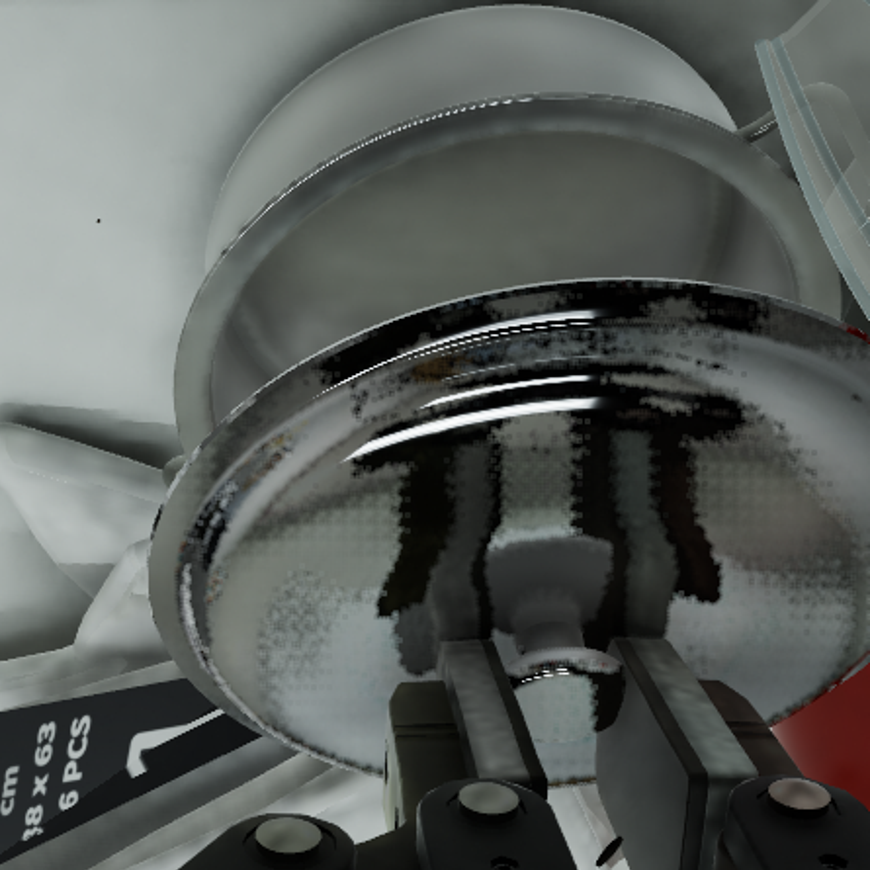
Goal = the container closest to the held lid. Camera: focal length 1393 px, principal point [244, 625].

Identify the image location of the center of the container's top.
[500, 394]

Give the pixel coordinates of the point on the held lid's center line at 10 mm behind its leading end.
[550, 649]

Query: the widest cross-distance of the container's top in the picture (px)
682

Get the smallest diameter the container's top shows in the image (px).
488

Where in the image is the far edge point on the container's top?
[541, 592]

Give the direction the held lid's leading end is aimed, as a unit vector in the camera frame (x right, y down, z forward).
[0.01, -0.82, 0.58]

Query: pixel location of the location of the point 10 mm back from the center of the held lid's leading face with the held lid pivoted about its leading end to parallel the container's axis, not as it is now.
[553, 647]

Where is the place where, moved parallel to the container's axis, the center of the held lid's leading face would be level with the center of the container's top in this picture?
[485, 320]

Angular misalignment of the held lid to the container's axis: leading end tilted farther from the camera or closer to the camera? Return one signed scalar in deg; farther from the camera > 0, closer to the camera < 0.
-2

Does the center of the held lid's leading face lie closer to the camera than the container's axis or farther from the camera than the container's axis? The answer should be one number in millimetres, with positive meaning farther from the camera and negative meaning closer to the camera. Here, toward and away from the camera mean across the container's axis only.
-15.1

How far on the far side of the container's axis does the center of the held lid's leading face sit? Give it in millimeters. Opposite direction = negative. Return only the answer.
-15.1

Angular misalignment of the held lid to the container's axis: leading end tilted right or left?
Right

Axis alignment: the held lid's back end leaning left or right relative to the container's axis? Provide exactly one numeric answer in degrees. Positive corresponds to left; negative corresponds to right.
3

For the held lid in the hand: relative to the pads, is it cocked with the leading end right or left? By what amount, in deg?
0 degrees

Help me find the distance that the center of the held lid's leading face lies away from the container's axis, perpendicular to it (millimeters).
15.1
